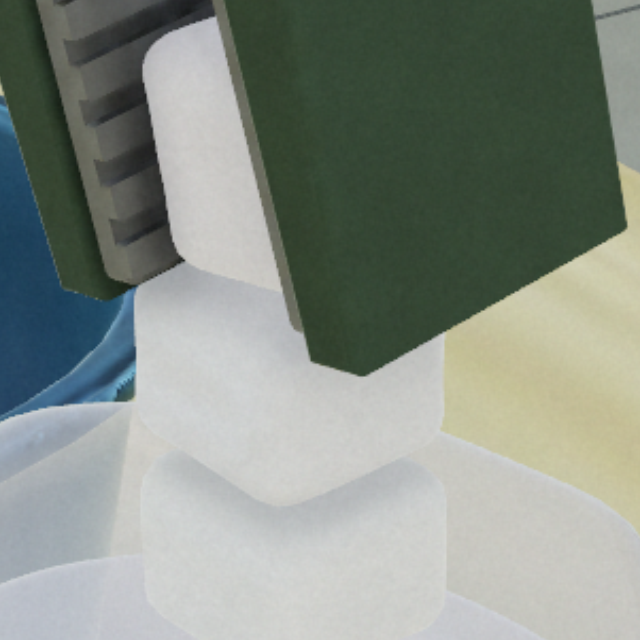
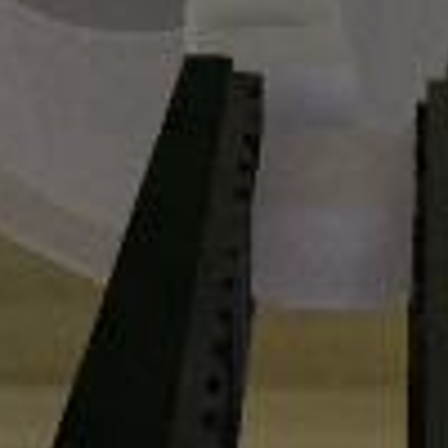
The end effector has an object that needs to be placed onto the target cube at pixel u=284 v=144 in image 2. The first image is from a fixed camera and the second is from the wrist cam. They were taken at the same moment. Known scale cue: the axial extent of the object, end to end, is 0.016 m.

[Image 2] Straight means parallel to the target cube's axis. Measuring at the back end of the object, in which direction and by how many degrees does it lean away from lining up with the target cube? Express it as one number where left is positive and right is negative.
+12°
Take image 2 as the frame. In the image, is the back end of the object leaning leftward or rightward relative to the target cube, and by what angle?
Leftward, 12°
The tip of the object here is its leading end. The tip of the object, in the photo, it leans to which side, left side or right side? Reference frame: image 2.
right
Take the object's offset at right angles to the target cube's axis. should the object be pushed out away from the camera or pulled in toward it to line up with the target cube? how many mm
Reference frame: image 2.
pulled in toward the camera, 3.6 mm
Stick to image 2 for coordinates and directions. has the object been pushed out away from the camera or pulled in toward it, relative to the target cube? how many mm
pushed out away from the camera, 3.6 mm
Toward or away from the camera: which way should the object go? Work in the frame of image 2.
Toward the camera
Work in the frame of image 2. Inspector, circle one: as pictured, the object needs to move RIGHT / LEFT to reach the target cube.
Left
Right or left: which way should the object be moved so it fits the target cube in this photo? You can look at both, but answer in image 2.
left
